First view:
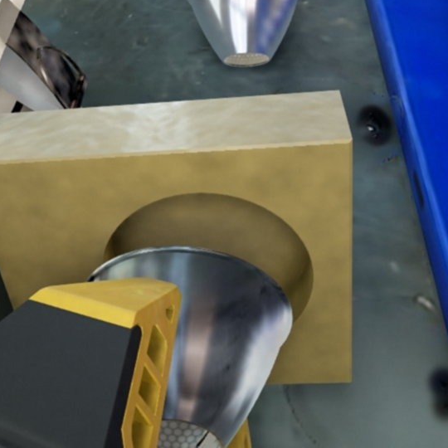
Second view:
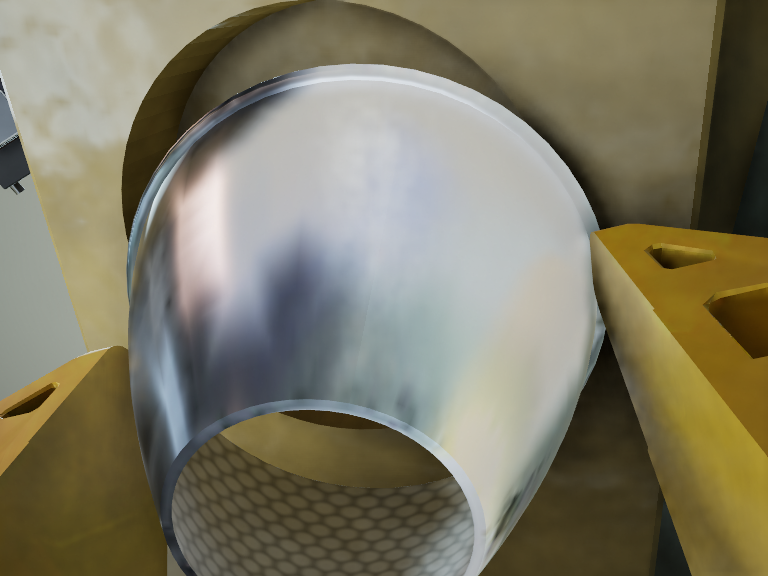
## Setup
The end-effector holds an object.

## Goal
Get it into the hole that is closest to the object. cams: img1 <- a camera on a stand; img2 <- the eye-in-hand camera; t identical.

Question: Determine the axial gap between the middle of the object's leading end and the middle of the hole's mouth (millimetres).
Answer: 9.3 mm
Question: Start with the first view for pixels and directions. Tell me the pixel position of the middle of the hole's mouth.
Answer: [206, 279]
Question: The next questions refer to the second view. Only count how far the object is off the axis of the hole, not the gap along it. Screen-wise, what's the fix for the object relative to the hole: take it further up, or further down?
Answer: Take it further up on the screen.
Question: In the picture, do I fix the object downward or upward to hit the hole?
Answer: Fix it upward in the picture.
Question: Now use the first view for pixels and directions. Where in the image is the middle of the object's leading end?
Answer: [185, 315]
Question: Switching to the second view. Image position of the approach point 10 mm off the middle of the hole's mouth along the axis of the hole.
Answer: [307, 268]
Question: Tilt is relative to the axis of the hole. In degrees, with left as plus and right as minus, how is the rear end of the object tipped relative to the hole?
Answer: -9°
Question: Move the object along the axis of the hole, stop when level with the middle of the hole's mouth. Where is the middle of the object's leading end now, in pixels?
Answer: [377, 289]
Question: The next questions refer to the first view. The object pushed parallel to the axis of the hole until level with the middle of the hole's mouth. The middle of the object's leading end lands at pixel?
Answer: [187, 296]
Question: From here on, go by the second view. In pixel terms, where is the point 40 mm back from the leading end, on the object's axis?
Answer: [329, 494]
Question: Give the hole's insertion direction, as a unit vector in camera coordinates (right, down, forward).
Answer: [0.22, -0.42, 0.88]
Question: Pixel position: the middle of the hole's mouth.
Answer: [326, 245]
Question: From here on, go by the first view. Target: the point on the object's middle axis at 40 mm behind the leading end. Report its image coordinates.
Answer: [173, 427]
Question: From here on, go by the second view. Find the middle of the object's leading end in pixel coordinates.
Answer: [363, 313]
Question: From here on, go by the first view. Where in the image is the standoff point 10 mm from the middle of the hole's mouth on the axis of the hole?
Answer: [204, 299]
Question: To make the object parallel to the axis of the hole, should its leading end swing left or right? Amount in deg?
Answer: Right, 1°
